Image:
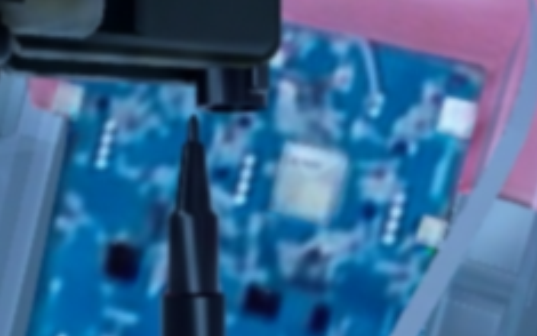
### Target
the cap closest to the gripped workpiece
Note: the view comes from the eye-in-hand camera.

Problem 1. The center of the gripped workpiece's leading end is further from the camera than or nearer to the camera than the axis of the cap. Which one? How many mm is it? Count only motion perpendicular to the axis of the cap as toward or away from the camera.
Hard to tell from this view: probably between 9 mm nearer and 1 mm further. A closer look or another angle would help.
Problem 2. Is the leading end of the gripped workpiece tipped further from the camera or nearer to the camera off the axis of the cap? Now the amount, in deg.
Nearer, 2°
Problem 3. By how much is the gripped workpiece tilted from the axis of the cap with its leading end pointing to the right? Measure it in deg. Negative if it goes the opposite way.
0
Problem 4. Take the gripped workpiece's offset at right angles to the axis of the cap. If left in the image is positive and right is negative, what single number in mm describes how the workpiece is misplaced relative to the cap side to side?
+6 mm
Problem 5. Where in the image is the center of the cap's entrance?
[231, 107]
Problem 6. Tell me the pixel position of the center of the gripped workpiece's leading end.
[193, 114]
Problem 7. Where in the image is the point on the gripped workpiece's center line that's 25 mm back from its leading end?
[193, 284]
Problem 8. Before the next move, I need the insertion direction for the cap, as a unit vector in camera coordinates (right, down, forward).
[0.01, -1.00, -0.01]
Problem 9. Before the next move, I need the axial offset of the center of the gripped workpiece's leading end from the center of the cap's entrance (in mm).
2 mm
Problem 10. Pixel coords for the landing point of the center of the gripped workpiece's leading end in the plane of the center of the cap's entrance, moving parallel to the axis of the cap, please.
[193, 102]
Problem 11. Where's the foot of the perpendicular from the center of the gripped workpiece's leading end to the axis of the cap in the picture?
[231, 119]
